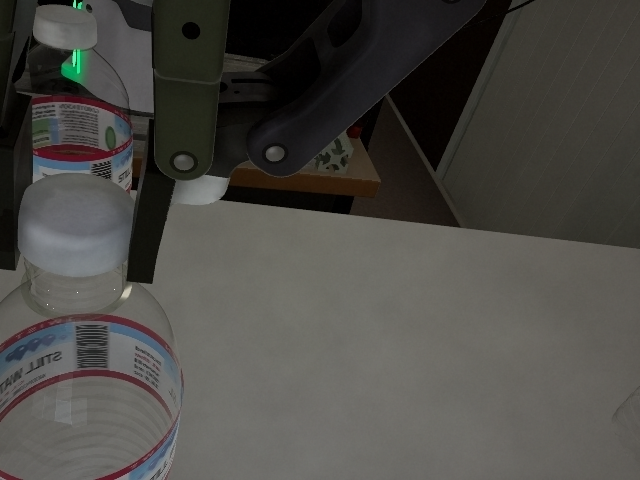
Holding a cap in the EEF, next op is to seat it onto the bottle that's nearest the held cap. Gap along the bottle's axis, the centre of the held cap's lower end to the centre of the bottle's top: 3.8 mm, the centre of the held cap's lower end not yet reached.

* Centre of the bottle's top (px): (77, 254)
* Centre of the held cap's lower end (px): (78, 237)
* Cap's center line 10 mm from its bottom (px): (80, 209)
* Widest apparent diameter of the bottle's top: 94 px
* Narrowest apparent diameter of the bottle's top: 57 px
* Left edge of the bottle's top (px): (28, 255)
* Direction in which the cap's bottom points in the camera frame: [-0.33, 0.72, 0.61]
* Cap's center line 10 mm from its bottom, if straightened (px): (77, 207)
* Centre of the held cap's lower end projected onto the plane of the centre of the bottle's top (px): (78, 248)
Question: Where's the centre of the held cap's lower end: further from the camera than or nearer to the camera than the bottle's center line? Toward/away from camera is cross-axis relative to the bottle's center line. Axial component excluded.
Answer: Further
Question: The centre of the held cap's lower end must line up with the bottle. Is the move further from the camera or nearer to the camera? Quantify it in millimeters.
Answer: Nearer, 2.2 mm
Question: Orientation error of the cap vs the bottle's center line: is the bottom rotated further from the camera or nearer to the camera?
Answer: Further
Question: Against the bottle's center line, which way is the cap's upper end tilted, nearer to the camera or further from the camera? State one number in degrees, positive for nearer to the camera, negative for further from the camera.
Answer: 4
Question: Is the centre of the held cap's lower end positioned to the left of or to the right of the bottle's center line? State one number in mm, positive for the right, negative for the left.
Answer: 0.2
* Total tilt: 5°
